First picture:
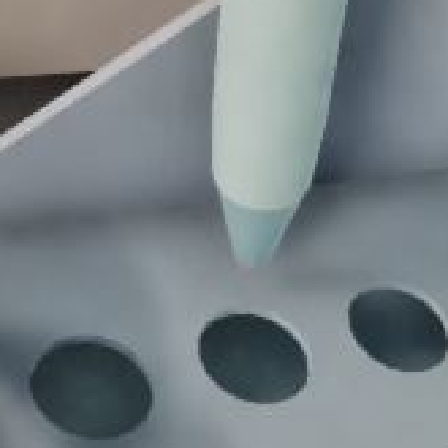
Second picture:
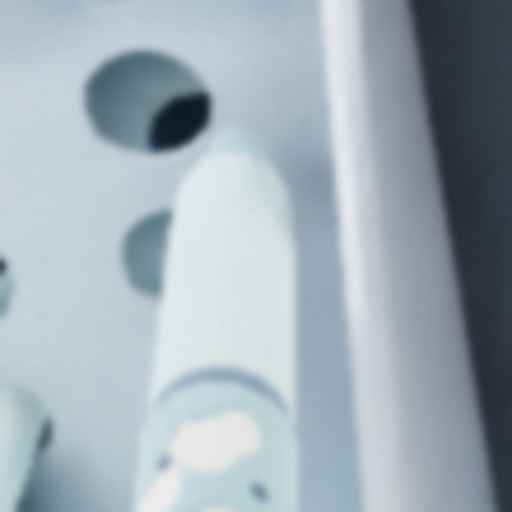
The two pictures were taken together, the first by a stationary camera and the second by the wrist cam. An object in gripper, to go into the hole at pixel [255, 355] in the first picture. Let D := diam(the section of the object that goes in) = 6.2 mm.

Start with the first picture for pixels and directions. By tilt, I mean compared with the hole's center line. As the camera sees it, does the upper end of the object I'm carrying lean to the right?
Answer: No

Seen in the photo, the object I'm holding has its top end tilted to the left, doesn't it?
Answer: Yes

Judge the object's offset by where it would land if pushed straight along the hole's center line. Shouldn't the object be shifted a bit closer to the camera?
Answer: Yes

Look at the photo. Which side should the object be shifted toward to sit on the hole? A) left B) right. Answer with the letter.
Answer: B

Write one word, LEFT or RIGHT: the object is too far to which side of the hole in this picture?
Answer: LEFT

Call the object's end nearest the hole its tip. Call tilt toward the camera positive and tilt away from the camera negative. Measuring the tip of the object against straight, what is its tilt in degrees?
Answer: -2°

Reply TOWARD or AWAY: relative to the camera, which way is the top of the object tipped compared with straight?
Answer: TOWARD

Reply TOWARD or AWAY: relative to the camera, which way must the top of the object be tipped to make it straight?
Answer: AWAY
